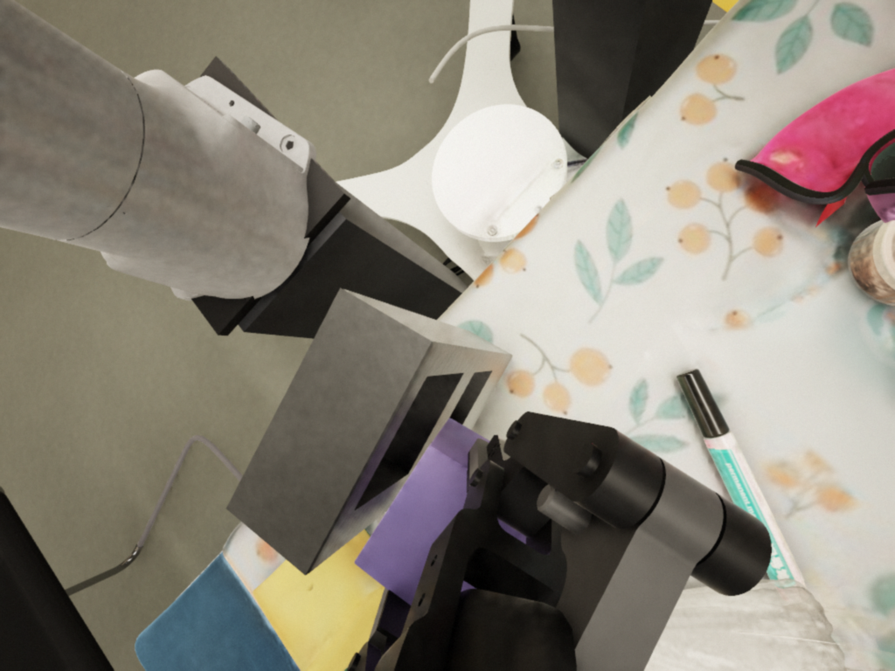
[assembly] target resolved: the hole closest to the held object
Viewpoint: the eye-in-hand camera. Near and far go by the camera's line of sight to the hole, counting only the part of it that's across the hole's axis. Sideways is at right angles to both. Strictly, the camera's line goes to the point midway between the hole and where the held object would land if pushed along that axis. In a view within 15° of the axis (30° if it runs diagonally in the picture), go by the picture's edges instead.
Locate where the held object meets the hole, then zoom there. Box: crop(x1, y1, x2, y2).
crop(190, 251, 610, 671)
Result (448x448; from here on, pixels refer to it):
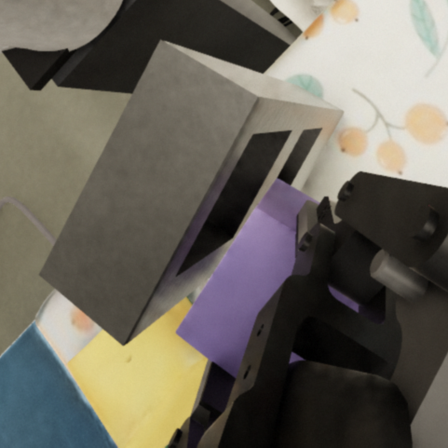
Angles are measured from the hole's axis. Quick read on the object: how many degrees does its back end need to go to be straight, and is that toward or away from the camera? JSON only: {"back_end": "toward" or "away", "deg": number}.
{"back_end": "toward", "deg": 9}
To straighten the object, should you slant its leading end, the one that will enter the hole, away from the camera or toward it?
away
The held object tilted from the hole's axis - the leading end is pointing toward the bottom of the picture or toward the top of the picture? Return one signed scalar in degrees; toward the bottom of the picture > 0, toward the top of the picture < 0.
-1
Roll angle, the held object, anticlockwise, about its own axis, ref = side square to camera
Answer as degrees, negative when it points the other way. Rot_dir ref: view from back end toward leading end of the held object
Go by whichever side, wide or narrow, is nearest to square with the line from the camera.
23
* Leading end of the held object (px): x=232, y=244
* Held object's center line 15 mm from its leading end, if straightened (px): x=265, y=268
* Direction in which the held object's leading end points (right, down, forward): [-0.83, -0.54, 0.12]
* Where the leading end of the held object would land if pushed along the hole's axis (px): x=217, y=234
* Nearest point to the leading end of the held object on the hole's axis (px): x=256, y=203
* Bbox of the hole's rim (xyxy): [174, 130, 292, 277]
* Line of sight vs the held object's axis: 89°
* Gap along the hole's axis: 7 mm
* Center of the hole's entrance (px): x=241, y=194
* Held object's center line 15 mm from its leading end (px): x=265, y=268
